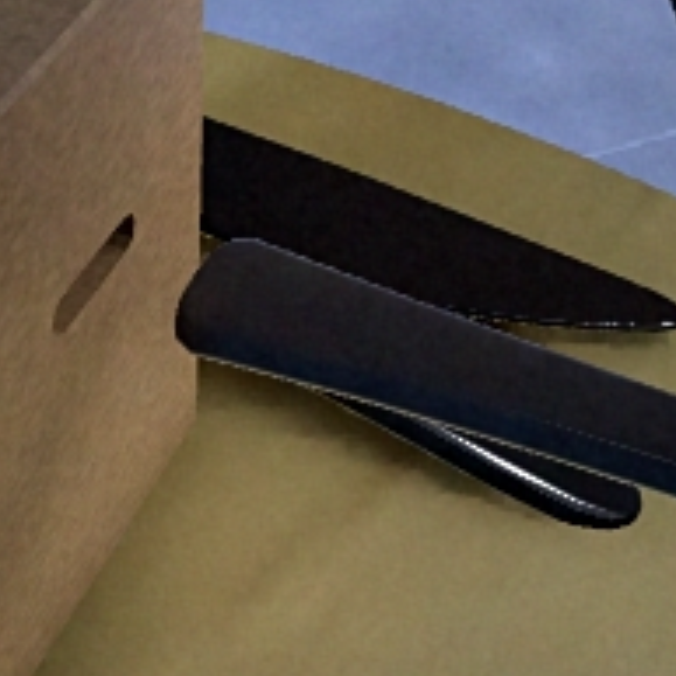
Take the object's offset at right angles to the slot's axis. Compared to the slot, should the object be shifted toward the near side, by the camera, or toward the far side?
Toward the near side, 2.0 mm.

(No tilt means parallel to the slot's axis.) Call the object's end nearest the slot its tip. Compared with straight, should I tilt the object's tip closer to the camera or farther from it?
Closer to the camera.

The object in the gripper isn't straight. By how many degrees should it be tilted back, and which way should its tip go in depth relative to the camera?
2°, tip toward the camera

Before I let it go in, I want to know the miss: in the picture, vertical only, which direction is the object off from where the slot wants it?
Up

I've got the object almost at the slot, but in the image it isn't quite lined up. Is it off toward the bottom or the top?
top

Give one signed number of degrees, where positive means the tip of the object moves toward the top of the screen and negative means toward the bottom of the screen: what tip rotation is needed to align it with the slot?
2

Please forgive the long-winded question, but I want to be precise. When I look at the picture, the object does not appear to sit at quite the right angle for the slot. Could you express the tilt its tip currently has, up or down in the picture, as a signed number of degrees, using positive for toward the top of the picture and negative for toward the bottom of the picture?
-2°
